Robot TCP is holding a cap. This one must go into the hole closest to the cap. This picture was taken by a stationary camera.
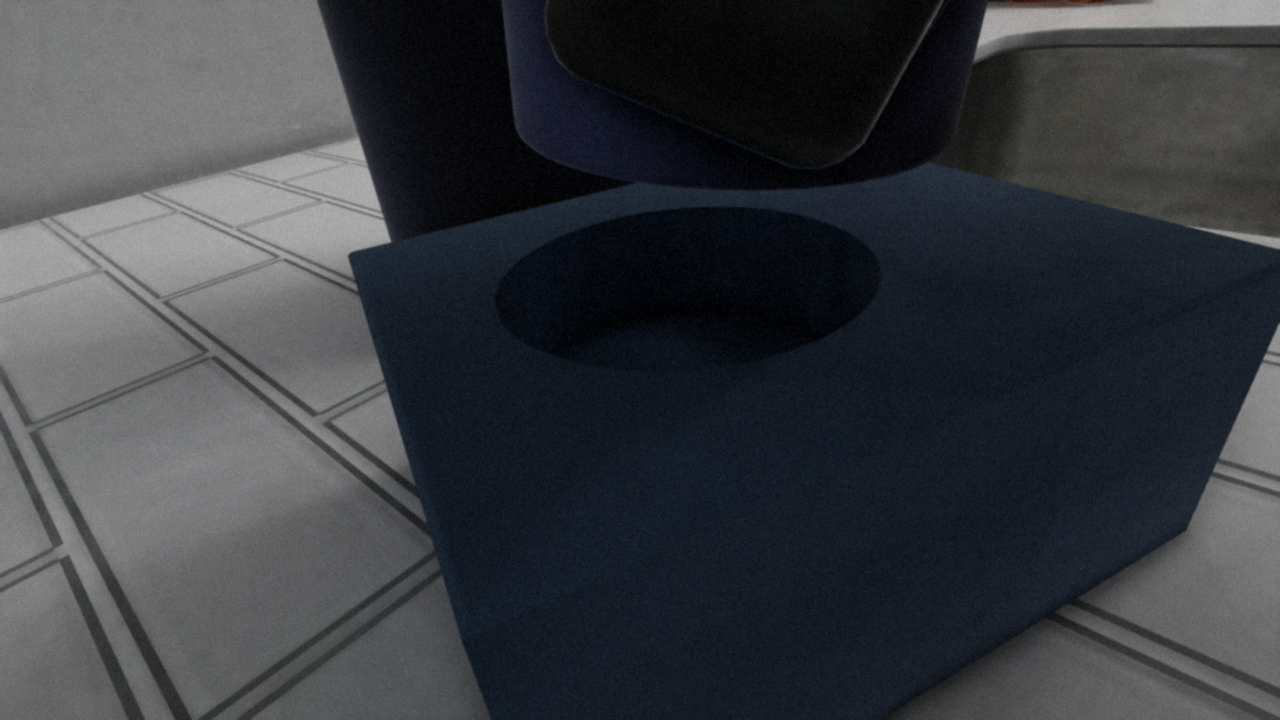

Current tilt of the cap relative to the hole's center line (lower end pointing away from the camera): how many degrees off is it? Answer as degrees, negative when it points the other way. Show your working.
Lower end at [727, 125]
10 mm back along its center line: [734, 14]
If it were straight, that would be at [723, 15]
The difference has a component of 0.2 px towards the camera
At about 1.03 px/mm, that's 0.2 / 1.03 = 0.2 mm
Its top leans asin(0.2 / 10) = 1° that way, so its lower end points away from the camera
Answer: +1
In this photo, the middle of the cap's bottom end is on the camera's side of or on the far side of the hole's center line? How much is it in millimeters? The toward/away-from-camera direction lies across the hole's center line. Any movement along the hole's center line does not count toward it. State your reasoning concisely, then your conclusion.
Lower end at [727, 125], hole at [682, 269]
Gap along the axis ≈ 15.8 mm
Pushed straight in, it lands at [731, 268]
Its miss has a component of 2.2 px towards the camera
Scale that way ≈ 3.56 px/mm
Offset = 2.2 / 3.56 = 0.6 mm
Answer: camera's side, 0.6 mm
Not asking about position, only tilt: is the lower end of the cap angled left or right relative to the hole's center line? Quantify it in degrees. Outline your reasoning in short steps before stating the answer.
Lower end at [727, 125]
10 mm back along its center line: [734, 14]
If it were straight, that would be at [723, 15]
The difference has a component of 10.3 px right
At about 10.84 px/mm, that's 10.3 / 10.84 = 1.0 mm
Its top leans asin(1.0 / 10) = 6° that way, so its lower end points left
Answer: left, 6°
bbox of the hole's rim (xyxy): [494, 206, 881, 369]
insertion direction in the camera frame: [0.10, 0.85, 0.52]
